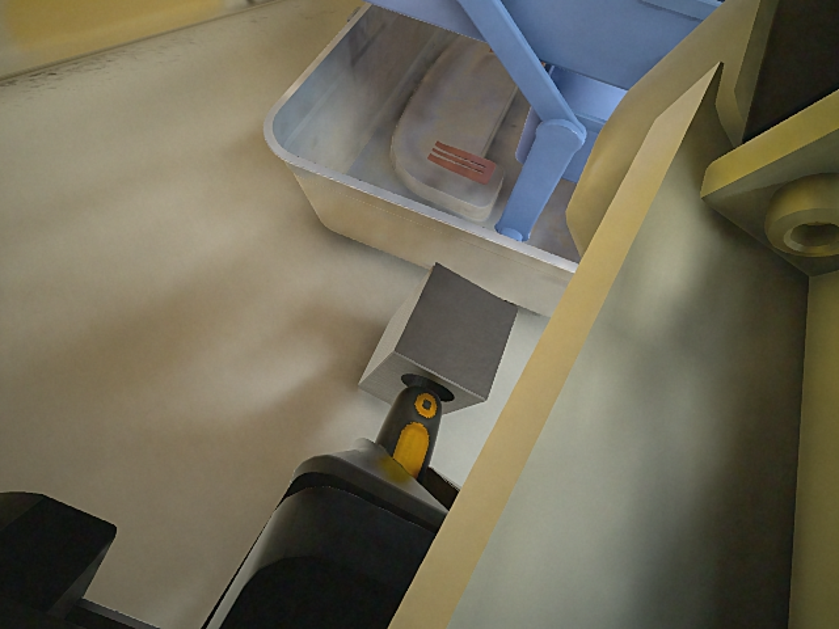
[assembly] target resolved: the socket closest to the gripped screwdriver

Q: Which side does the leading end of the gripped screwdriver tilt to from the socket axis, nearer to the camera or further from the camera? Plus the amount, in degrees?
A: Further, 12.4°
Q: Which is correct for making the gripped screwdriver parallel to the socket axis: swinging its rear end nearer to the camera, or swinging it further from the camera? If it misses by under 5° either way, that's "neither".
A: Further
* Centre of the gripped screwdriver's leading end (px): [423, 393]
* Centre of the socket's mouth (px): [427, 388]
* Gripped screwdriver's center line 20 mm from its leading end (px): [402, 450]
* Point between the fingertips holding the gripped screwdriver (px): [388, 475]
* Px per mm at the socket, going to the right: 3.1
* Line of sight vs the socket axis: 72.9°
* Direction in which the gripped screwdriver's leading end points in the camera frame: [0.30, -0.72, 0.62]
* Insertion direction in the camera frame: [0.38, -0.82, 0.43]
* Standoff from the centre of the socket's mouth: 1.9 mm
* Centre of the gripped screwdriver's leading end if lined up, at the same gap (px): [425, 393]
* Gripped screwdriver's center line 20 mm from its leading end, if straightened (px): [398, 452]
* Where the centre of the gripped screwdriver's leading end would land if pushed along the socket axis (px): [425, 387]
